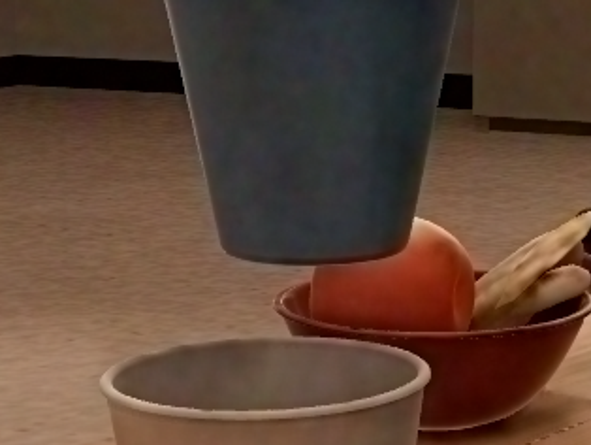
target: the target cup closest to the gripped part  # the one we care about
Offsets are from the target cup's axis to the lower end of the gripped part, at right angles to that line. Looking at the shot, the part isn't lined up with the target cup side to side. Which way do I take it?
Left
